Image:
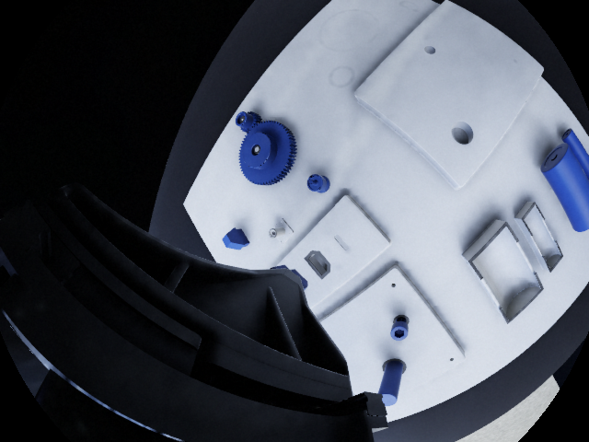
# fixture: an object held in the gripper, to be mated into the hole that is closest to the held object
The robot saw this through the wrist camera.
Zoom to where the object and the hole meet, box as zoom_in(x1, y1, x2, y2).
zoom_in(260, 220, 360, 320)
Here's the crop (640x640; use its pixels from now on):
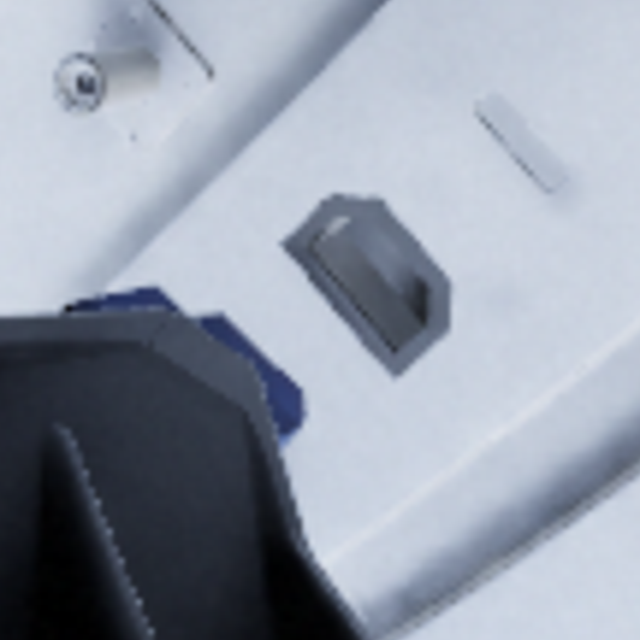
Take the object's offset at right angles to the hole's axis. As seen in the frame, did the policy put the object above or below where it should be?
Below
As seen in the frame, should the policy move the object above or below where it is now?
Above
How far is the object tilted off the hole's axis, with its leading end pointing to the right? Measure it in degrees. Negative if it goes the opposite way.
-1.4
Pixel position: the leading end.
(241, 378)
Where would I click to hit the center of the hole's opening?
(373, 277)
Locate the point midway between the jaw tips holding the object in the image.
(148, 387)
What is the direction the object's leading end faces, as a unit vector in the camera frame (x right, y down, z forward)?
[0.47, 0.06, 0.88]
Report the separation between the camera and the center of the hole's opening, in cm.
17.9 cm
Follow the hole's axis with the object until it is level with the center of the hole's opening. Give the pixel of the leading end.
(375, 294)
